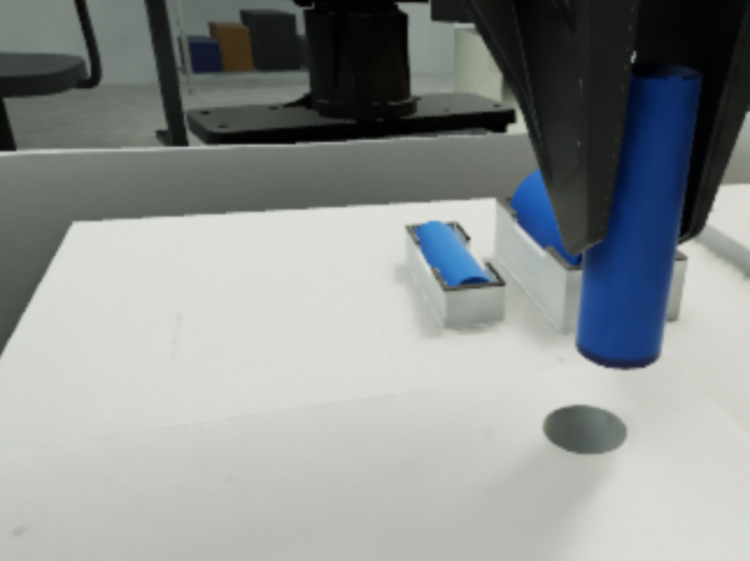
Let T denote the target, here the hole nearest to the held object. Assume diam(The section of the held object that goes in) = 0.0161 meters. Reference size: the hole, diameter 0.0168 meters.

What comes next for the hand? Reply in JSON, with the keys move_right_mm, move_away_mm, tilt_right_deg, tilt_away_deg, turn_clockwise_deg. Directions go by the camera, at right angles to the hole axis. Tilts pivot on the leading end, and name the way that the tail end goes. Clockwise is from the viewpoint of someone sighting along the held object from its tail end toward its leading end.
{"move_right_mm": -4.6, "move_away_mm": 0.3, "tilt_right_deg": 0, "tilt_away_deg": 0, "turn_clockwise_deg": 0}
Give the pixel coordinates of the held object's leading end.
(617, 349)
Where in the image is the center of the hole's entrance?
(584, 428)
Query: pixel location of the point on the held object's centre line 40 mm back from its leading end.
(644, 133)
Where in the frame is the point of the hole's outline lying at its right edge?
(627, 433)
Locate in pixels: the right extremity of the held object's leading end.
(661, 354)
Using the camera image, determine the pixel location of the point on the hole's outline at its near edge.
(581, 453)
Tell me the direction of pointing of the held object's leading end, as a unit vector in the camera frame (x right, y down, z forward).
[-0.06, 0.89, 0.46]
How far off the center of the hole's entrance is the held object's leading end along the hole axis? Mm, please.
19 mm
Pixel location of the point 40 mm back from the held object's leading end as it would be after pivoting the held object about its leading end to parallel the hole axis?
(643, 133)
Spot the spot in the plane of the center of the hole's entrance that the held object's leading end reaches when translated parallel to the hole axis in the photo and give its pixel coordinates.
(607, 431)
